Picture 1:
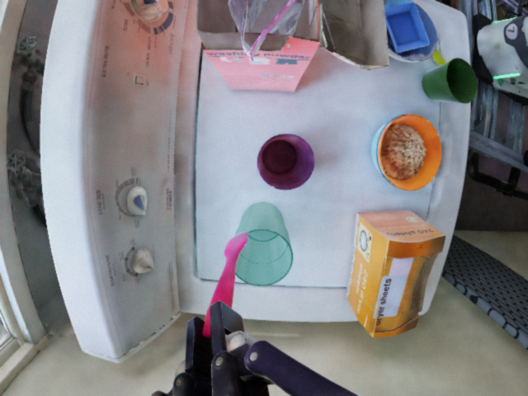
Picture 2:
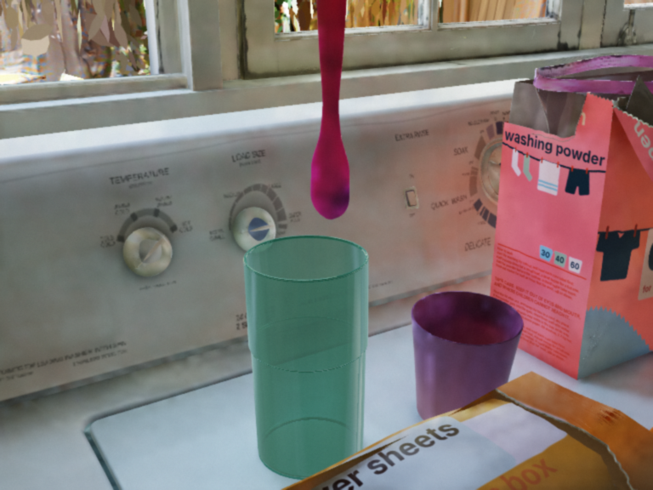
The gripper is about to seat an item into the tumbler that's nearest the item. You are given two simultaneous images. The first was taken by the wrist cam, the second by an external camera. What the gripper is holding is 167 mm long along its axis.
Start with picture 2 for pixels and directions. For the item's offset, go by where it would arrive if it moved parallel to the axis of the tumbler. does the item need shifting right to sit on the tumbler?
no
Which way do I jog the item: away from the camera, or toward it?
toward
